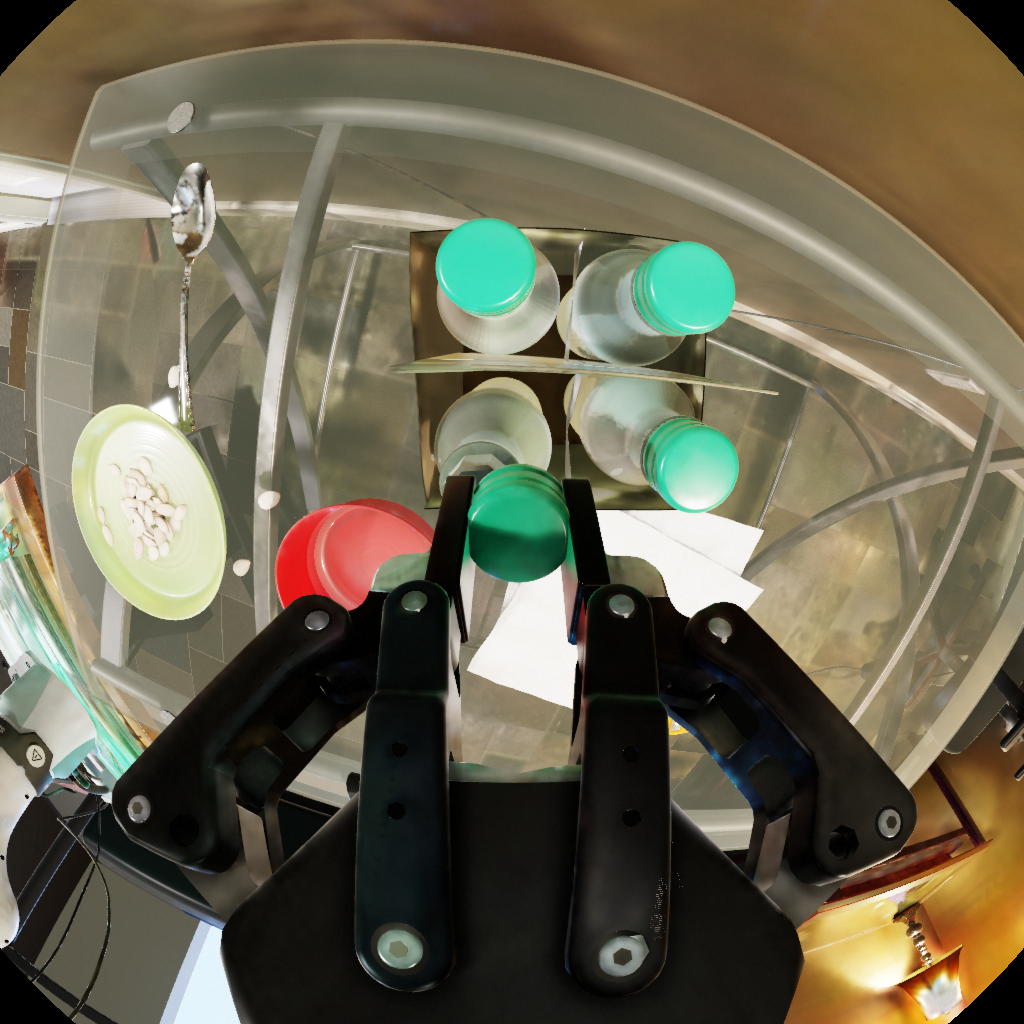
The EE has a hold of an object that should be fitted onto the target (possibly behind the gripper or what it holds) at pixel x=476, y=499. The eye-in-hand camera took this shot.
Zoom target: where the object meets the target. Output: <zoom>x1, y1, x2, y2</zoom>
<zoom>350, 340, 590, 580</zoom>
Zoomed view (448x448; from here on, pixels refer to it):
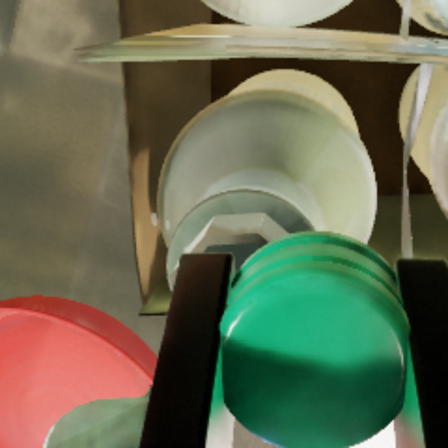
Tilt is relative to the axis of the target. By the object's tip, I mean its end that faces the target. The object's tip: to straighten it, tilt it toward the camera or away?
Away, by 4°.
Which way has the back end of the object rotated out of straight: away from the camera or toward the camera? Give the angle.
Away from the camera, 4°
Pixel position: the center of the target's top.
(236, 297)
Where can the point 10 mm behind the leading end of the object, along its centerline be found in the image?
(315, 348)
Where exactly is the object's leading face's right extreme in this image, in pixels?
(406, 330)
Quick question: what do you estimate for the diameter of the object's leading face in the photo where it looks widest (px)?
183
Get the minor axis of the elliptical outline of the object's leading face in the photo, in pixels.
167
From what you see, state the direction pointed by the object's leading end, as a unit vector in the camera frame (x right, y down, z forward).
[0.03, -0.40, 0.91]
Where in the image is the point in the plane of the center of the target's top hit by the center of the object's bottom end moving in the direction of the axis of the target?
(316, 300)
